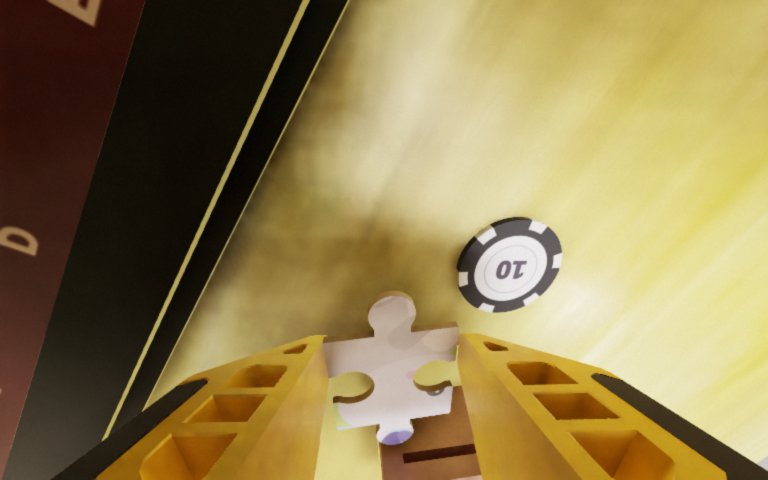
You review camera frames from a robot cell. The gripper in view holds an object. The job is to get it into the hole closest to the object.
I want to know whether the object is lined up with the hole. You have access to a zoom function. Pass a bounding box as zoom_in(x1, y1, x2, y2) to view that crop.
zoom_in(210, 70, 620, 480)
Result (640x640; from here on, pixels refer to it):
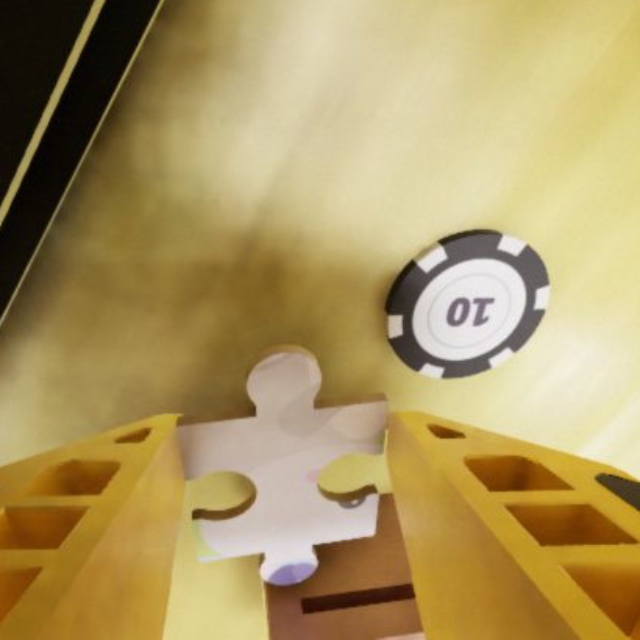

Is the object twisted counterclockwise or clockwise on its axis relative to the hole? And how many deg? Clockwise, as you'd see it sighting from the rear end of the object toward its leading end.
Counterclockwise, 1 deg

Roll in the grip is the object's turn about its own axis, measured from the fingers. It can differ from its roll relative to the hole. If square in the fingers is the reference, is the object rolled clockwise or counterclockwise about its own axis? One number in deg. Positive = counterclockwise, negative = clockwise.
+7

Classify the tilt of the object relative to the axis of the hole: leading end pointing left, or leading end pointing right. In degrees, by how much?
0 deg

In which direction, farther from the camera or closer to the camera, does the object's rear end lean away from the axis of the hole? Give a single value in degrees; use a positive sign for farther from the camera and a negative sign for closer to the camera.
-1

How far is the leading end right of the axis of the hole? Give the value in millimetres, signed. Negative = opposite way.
-24

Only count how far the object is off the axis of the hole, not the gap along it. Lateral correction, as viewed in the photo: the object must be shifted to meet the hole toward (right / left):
Right

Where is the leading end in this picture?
(288, 579)

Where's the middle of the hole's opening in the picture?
(386, 594)

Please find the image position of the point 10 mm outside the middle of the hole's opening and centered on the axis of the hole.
(390, 569)

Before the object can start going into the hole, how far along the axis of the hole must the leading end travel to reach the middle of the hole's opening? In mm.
3 mm

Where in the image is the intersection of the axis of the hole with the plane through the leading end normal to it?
(387, 587)

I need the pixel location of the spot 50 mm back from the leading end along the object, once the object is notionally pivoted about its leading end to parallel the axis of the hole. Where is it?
(284, 427)
